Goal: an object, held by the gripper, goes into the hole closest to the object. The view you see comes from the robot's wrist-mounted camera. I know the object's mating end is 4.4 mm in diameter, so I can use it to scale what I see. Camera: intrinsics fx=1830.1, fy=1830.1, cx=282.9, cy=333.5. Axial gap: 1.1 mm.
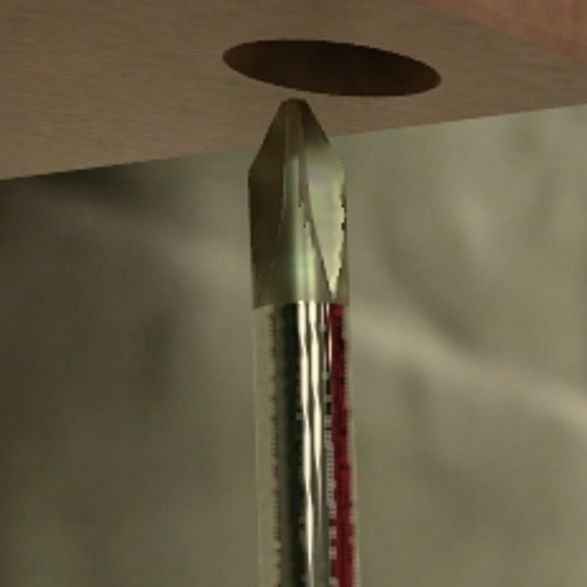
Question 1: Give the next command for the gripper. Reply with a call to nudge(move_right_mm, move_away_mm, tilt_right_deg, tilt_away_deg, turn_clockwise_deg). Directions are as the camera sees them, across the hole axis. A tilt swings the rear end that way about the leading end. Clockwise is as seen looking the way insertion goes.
nudge(1.5, -2.0, -8, 3, 0)
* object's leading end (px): (293, 100)
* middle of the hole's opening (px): (331, 69)
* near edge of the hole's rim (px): (336, 41)
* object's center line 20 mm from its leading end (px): (308, 540)
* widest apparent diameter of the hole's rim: 220 px
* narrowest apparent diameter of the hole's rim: 53 px
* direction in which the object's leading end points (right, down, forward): [-0.03, -0.99, 0.16]
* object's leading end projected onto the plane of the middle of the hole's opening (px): (296, 76)
